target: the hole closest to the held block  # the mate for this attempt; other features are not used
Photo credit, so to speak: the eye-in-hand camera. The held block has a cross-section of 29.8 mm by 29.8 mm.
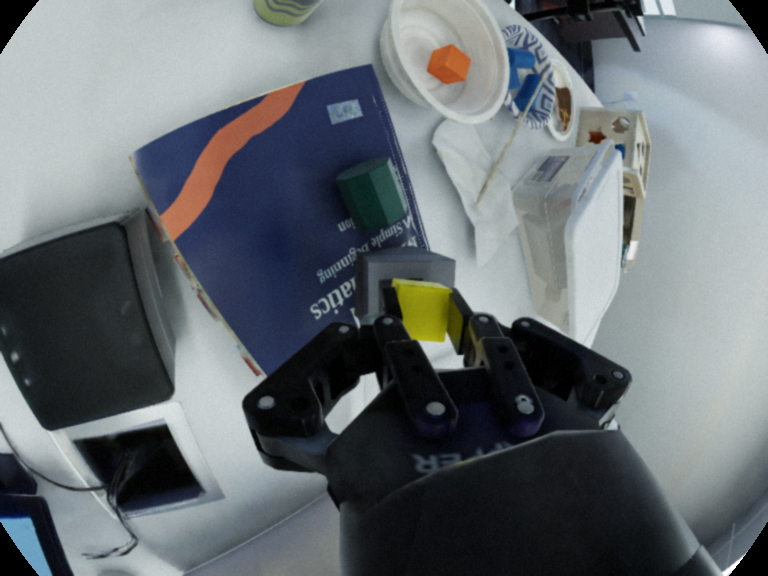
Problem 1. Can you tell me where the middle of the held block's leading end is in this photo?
(413, 304)
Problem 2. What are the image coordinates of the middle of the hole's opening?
(400, 301)
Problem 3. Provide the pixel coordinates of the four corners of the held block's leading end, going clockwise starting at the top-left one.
(392, 277), (439, 283), (432, 328), (386, 325)
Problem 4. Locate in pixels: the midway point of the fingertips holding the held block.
(418, 302)
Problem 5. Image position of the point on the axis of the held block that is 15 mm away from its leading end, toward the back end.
(417, 308)
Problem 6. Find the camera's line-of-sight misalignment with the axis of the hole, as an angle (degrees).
20°
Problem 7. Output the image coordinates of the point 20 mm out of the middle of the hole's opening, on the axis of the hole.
(407, 309)
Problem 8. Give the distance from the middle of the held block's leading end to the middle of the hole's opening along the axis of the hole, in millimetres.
19.0 mm
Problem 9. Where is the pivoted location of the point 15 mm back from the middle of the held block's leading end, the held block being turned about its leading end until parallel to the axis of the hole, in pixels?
(419, 311)
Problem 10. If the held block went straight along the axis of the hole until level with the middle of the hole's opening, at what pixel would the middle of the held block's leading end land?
(406, 296)
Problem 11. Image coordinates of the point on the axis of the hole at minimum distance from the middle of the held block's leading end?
(407, 309)
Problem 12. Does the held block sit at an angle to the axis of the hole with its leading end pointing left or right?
right
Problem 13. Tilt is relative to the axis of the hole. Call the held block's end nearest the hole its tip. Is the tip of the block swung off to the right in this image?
Yes.
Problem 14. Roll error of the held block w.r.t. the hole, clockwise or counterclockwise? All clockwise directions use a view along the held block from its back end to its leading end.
clockwise
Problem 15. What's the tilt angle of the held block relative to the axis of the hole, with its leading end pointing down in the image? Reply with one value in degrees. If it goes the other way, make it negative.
+6
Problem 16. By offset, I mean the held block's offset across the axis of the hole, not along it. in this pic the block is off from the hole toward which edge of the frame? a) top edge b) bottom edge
a
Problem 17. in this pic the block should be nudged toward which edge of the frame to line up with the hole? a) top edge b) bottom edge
b
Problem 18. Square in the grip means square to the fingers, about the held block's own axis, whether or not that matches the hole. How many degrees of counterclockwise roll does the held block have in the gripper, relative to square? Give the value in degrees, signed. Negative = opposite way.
-7
